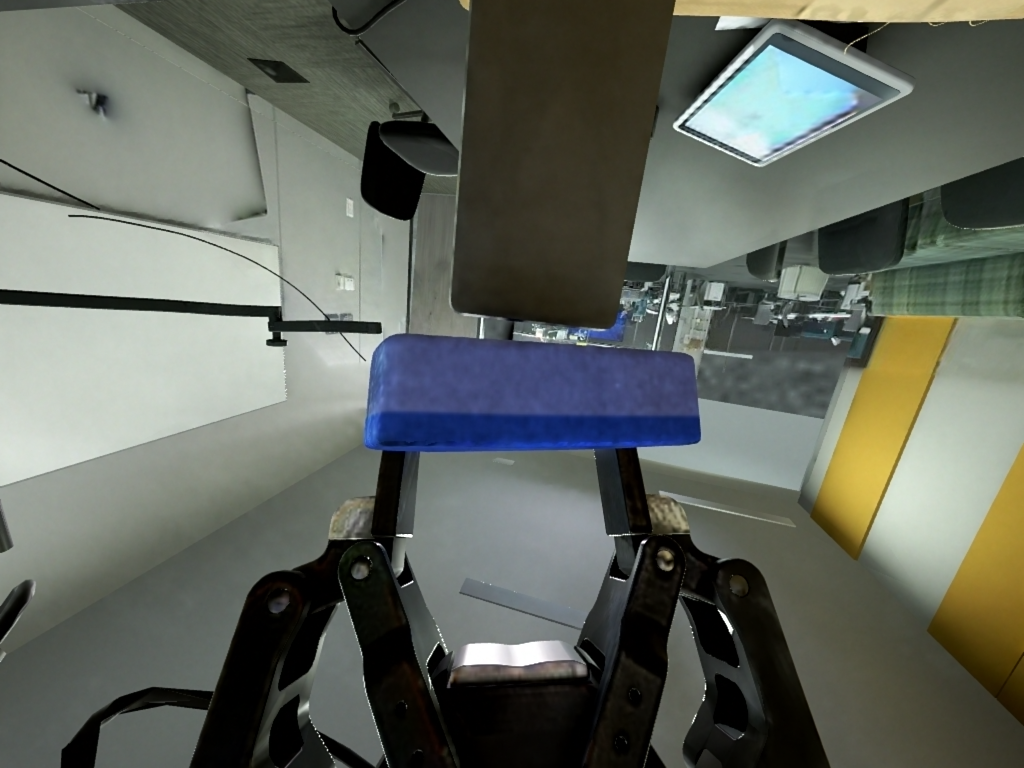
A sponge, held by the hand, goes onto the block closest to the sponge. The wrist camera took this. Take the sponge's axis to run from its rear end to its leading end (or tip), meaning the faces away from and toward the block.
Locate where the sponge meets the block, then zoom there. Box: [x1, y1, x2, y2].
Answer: [310, 210, 780, 680]
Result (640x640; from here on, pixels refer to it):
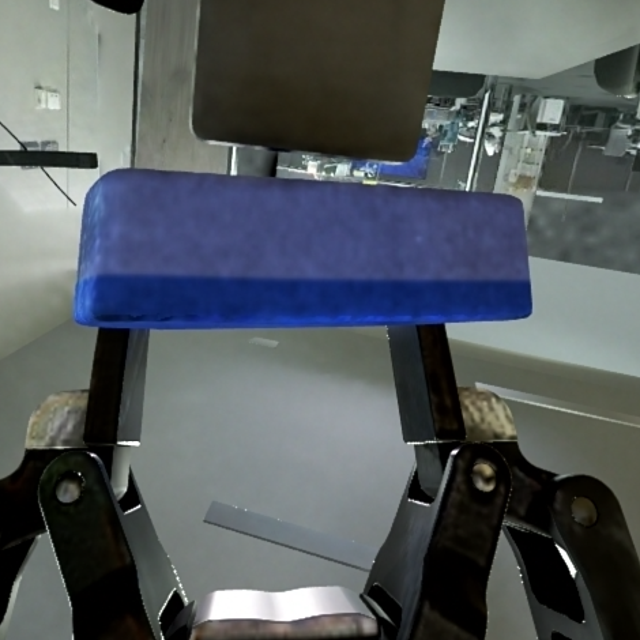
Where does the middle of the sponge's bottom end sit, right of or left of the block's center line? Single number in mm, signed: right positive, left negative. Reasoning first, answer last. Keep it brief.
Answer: Leading end at [276, 246], block at [296, 151]
Gap along the axis ≈ 24.6 mm
Pushed straight on, it lands at [287, 149]
Its miss has a component of 8.4 px left
Scale that way ≈ 4.1 px/mm
Offset = 8.4 / 4.1 = 2.0 mm
Final answer: -2.0
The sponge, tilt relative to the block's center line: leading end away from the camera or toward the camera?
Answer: Away
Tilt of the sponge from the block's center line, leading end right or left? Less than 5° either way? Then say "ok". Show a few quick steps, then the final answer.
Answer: Leading end at [276, 246]
20 mm back along its center line: [276, 325]
If it were straight, that would be at [267, 318]
The difference has a component of 9.4 px right
At about 3.88 px/mm, that's 9.4 / 3.88 = 2.4 mm
Its rear end leans asin(2.4 / 20) = 7° that way, so its leading end points left
Final answer: Left
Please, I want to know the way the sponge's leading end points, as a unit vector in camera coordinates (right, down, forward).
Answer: [0.00, -0.98, 0.21]
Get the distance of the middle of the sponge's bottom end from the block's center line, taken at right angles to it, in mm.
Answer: 2.1 mm
